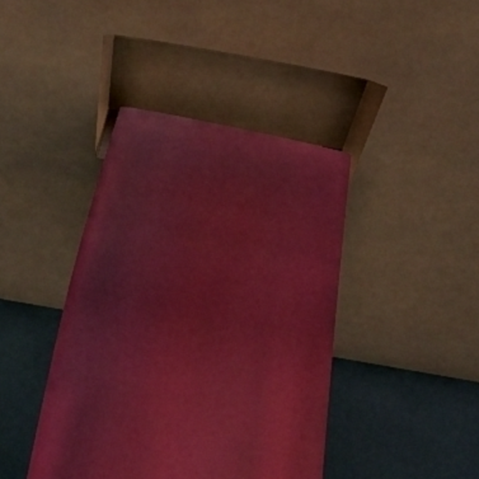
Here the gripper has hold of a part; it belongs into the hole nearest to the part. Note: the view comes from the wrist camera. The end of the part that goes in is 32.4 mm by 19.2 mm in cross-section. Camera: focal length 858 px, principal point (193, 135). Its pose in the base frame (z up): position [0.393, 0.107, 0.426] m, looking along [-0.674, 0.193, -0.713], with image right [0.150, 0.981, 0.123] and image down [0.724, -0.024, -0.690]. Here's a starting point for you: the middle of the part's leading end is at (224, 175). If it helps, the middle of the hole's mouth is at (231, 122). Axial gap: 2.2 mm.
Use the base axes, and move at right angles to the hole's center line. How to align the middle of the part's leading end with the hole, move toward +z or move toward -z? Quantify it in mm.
+z, 9 mm

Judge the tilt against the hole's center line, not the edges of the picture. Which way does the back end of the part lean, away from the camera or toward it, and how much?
Toward the camera, 3.9 degrees.

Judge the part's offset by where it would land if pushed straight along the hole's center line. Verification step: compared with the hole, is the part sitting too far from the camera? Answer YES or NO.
YES

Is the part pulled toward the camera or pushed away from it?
pushed

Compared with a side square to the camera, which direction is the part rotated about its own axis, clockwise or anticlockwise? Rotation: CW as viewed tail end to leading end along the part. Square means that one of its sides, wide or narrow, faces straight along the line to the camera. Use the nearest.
Clockwise

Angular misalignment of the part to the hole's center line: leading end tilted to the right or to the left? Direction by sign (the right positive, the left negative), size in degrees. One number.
0.6

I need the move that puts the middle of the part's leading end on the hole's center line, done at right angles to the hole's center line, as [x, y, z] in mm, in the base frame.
[-0.1, -0.5, 8.6]

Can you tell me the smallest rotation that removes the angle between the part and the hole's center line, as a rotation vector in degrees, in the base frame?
[1, 4, 1]
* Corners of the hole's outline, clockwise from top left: (103, 30), (390, 81), (342, 201), (94, 157)
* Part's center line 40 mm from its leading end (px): (189, 427)
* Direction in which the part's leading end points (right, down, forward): [0.12, -0.65, 0.75]
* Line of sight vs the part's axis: 44.0°
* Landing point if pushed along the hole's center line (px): (226, 164)
